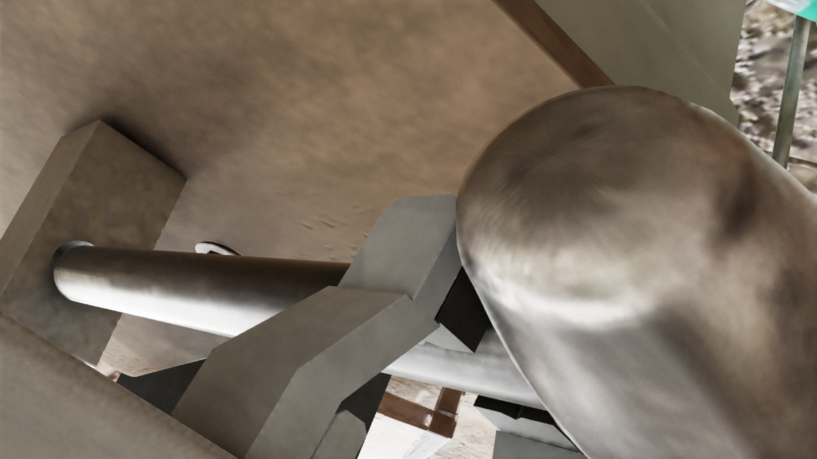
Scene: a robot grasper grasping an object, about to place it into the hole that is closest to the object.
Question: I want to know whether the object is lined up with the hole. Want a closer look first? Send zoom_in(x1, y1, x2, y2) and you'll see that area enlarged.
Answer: zoom_in(10, 170, 200, 360)
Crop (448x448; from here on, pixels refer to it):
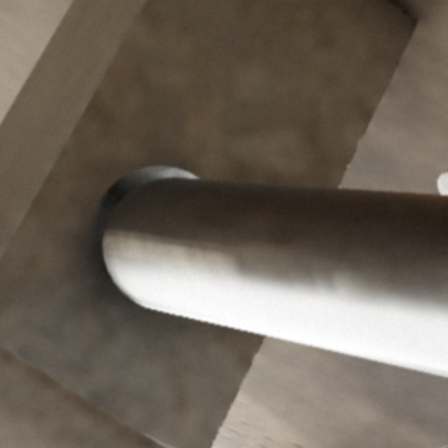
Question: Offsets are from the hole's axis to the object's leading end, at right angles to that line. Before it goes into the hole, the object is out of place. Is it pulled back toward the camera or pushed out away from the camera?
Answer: Pulled back
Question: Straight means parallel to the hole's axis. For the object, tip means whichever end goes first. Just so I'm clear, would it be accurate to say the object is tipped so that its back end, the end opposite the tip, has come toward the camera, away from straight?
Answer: Yes
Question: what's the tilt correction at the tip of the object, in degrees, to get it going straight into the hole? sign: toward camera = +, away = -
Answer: +7°
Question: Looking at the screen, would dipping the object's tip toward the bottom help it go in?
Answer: Yes
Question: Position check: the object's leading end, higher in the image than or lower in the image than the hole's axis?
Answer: Lower
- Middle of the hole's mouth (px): [163, 234]
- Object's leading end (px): [172, 244]
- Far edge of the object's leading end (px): [240, 232]
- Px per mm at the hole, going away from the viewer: 6.5
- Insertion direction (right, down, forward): [-0.72, 0.12, 0.68]
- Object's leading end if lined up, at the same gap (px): [183, 230]
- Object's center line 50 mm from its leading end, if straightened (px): [341, 214]
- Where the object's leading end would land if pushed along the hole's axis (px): [153, 247]
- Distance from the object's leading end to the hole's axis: 2.6 mm
